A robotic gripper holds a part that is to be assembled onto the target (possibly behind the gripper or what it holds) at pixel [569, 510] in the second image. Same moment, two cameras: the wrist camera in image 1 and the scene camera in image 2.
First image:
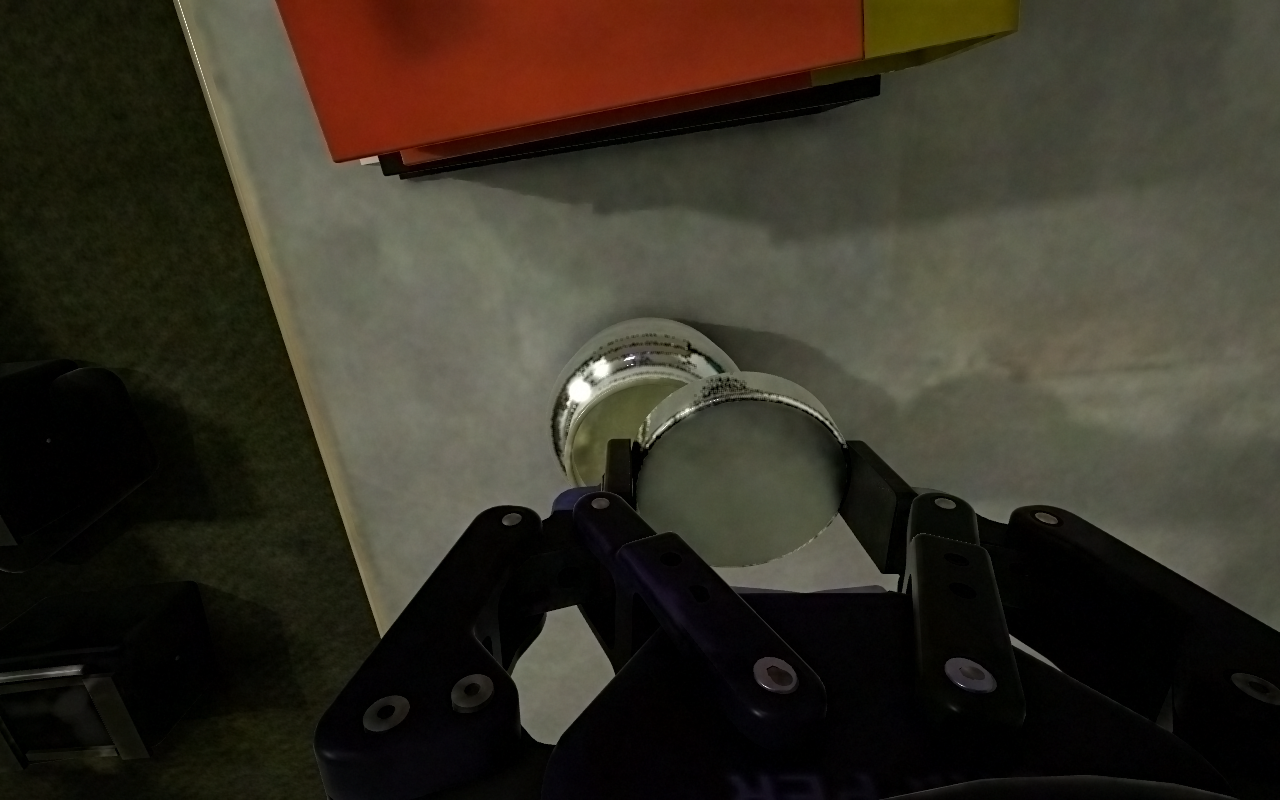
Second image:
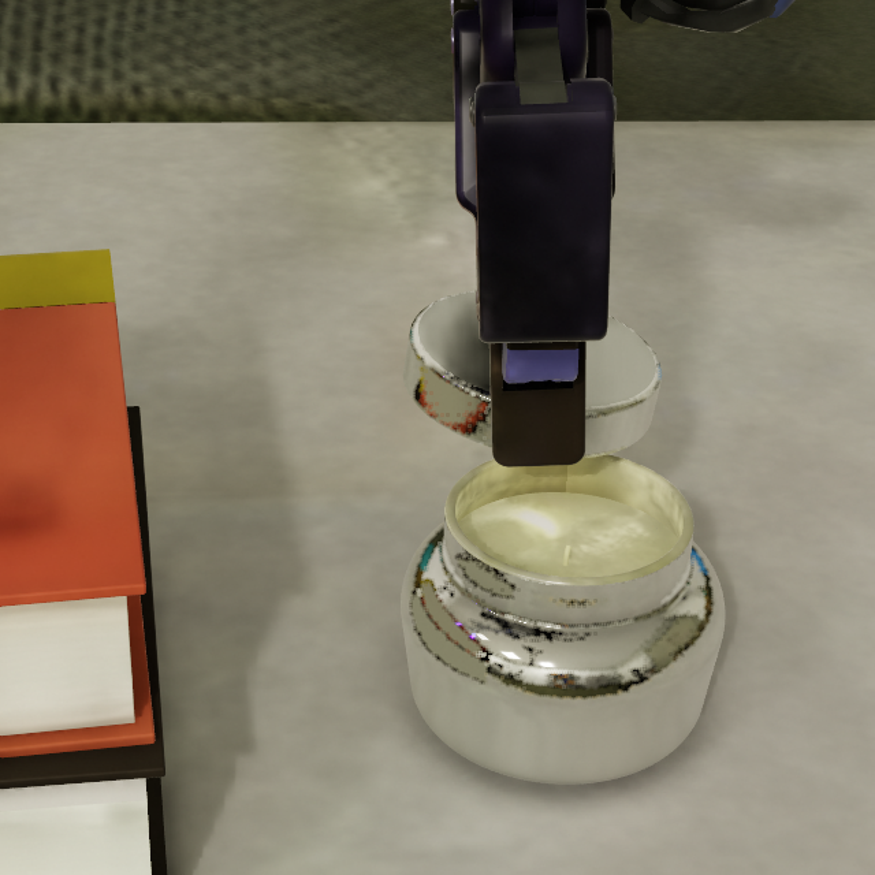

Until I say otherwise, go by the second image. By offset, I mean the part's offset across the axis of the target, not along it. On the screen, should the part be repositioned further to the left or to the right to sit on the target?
It should be repositioned further to the right.
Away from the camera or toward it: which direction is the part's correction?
Toward the camera.
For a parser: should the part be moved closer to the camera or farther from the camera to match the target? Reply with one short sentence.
It should be moved closer to the camera.
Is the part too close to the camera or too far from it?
Too far
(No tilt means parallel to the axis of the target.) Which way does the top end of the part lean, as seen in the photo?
Right
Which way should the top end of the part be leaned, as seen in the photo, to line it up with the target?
Left
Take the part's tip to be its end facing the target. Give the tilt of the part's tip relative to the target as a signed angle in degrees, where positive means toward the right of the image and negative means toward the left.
-7°
